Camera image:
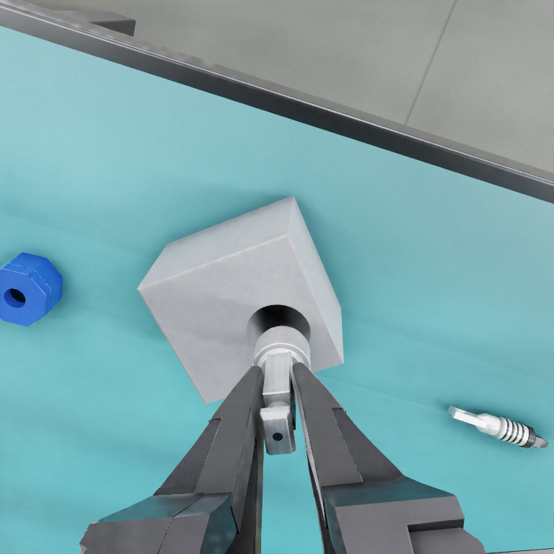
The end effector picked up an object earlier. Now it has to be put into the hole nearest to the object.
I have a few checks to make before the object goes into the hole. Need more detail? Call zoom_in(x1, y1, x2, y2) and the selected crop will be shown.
zoom_in(140, 250, 430, 540)
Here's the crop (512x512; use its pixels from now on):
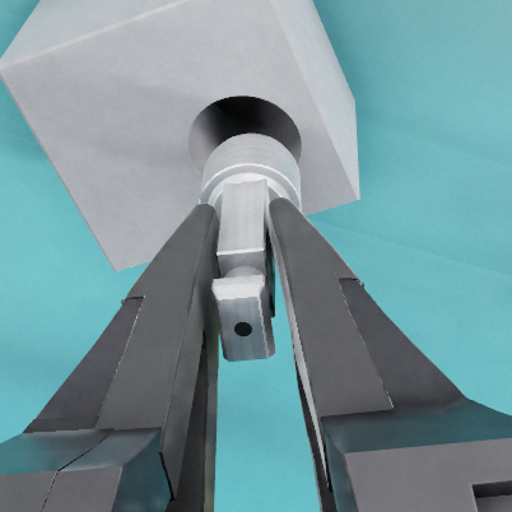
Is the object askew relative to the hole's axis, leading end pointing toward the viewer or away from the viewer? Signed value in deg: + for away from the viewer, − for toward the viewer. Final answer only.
6
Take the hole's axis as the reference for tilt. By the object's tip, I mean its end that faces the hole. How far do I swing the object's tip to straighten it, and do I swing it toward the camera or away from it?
6°, toward the camera
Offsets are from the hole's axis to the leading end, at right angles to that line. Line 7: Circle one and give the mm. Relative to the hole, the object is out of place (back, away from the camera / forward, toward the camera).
Forward, toward the camera, 1.5 mm
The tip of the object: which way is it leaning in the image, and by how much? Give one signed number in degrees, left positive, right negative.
2°
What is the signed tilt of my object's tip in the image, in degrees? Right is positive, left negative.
-2°
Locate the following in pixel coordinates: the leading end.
(251, 172)
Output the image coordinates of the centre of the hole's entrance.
(244, 145)
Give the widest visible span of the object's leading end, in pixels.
91 px
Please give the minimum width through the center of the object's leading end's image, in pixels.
81 px
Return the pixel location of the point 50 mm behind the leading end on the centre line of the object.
(244, 307)
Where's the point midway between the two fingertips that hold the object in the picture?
(244, 225)
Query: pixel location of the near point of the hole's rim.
(251, 96)
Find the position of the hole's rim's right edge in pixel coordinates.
(301, 153)
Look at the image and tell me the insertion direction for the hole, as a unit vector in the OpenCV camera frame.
[0.08, -0.44, 0.89]
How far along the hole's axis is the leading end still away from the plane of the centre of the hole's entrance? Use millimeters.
13.0 mm
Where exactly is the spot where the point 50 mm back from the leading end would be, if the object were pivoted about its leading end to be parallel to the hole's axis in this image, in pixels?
(231, 330)
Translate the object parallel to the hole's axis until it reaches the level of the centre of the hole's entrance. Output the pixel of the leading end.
(255, 141)
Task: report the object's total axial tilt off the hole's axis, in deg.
6 degrees
